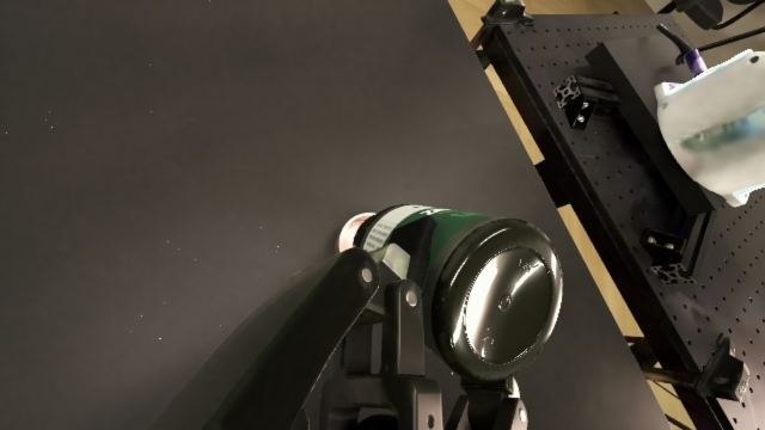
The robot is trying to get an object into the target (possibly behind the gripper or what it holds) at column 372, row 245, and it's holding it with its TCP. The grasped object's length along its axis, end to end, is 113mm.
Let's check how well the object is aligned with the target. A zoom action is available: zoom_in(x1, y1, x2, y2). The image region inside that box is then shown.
zoom_in(230, 30, 570, 370)
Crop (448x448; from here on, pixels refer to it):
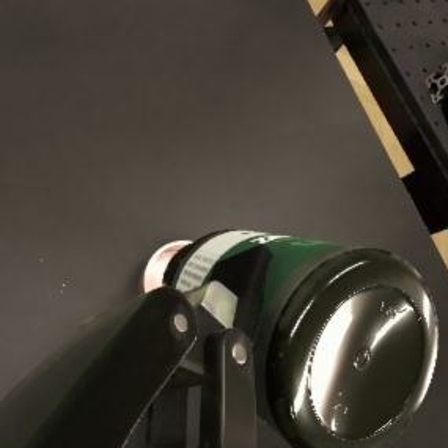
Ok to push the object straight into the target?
No. Swing the object's back end 6° left and 24° up in the image, pivoting on its leading end. Shift the object 2.4 mm left and 4.2 mm up in the image. Then push it straight in.
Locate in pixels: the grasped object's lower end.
x=203, y=283
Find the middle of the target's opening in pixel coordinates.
x=188, y=283
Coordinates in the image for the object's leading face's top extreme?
x=210, y=240
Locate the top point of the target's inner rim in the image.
x=188, y=244
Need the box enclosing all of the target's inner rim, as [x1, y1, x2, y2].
[147, 244, 226, 325]
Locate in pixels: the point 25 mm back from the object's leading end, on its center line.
x=224, y=293
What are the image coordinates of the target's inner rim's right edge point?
x=226, y=286
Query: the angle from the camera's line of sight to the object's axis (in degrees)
28
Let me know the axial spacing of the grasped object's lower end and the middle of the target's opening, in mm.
18.6
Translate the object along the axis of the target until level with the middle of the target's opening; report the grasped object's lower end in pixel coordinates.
x=192, y=290
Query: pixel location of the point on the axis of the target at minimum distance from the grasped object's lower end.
x=198, y=275
